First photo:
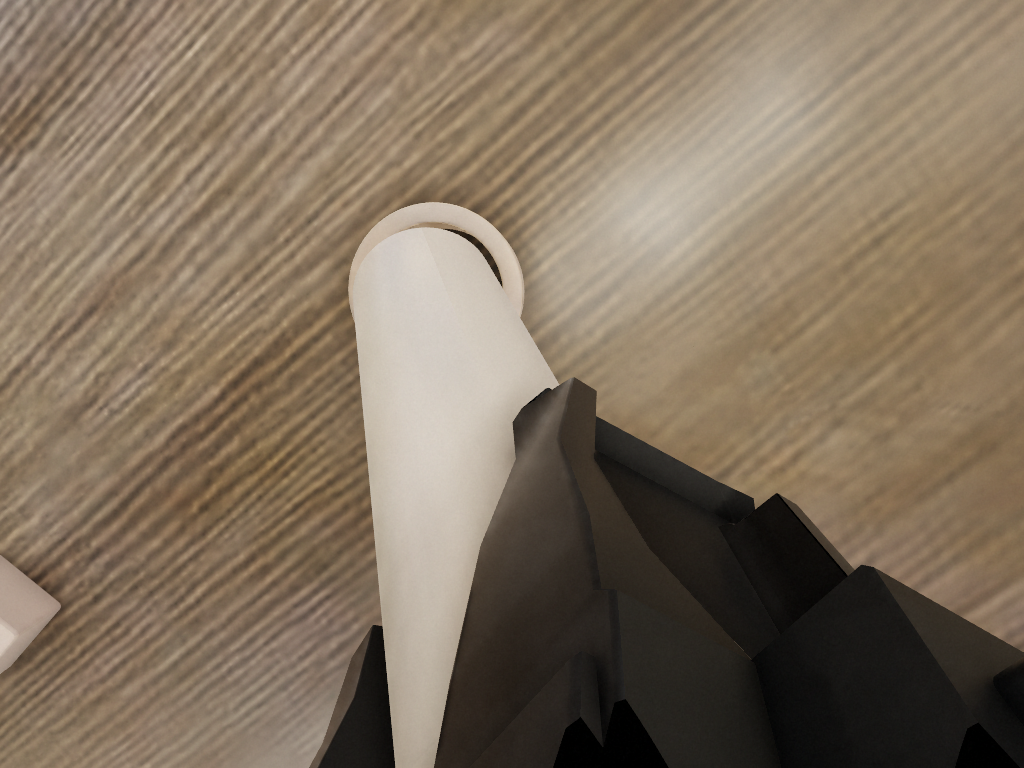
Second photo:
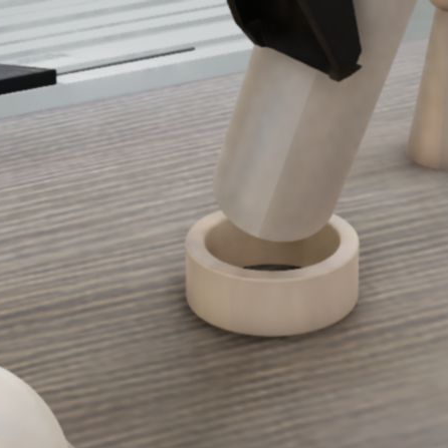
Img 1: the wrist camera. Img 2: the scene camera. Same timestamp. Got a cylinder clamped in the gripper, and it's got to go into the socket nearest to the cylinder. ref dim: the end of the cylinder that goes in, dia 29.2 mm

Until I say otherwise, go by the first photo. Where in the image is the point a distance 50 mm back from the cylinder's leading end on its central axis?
[476, 454]

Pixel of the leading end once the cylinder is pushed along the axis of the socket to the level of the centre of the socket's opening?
[436, 294]

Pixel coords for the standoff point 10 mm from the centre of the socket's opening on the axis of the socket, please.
[425, 294]

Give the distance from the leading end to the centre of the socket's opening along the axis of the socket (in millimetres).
12.6 mm

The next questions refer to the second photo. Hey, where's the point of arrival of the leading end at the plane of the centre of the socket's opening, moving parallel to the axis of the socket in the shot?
[274, 239]

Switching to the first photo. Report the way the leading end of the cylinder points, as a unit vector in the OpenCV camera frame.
[-0.26, -0.56, 0.79]

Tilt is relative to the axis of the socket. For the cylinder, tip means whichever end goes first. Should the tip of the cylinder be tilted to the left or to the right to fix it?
The tip should be tilted to the right.

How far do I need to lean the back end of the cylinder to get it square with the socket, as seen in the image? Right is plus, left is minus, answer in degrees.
-18°

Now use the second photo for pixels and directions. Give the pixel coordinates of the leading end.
[274, 190]

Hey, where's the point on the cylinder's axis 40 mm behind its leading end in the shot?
[311, 84]

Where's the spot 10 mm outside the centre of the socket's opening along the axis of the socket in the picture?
[272, 200]

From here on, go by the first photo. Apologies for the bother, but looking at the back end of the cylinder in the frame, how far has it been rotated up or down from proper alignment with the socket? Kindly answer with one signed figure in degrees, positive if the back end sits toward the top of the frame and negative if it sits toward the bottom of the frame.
-24°

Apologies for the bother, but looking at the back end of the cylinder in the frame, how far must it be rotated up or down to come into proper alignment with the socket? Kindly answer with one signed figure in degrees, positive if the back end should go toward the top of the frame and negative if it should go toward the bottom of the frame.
+24°

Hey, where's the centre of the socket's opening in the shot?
[434, 293]

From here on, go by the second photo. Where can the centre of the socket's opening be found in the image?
[272, 238]

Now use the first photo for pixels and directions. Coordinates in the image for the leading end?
[425, 295]

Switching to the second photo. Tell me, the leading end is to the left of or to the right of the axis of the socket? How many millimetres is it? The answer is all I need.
Right, 0.5 mm
